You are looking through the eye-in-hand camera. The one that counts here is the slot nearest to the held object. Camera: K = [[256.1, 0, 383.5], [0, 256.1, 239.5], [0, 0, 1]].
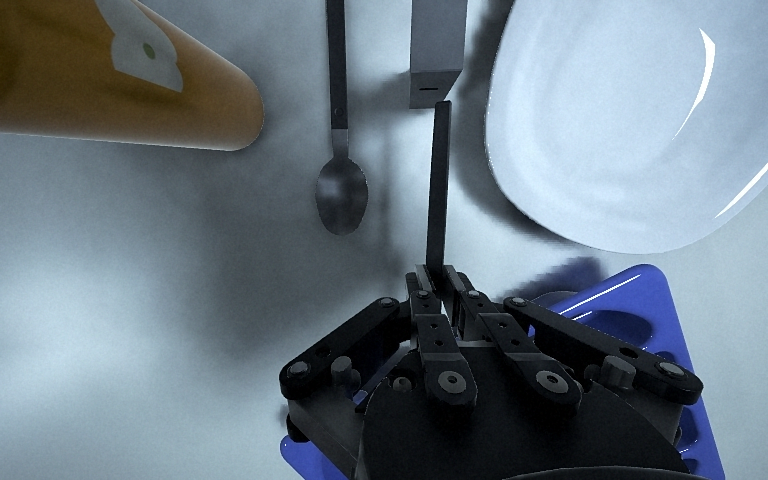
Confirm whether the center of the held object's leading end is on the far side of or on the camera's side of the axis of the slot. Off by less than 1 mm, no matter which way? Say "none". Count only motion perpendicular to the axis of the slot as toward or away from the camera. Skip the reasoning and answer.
camera's side
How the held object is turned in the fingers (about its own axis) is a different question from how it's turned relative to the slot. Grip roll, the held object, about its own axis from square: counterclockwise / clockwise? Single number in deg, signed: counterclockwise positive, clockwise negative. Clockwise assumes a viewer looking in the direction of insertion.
32
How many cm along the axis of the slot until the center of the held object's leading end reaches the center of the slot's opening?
0.67 cm
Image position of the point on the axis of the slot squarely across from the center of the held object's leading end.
(428, 103)
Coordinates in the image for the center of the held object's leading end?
(443, 101)
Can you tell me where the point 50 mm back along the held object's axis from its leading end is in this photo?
(437, 196)
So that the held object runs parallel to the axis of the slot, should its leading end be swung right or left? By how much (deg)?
left, 1°
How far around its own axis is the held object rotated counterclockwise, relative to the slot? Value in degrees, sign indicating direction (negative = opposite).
28
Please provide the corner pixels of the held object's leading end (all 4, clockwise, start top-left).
(435, 101), (450, 99), (452, 100), (437, 102)
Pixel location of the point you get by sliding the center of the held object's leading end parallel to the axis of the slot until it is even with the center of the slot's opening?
(444, 86)
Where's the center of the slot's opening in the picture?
(429, 89)
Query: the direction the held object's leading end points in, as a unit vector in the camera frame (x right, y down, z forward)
[0.00, -0.96, -0.28]
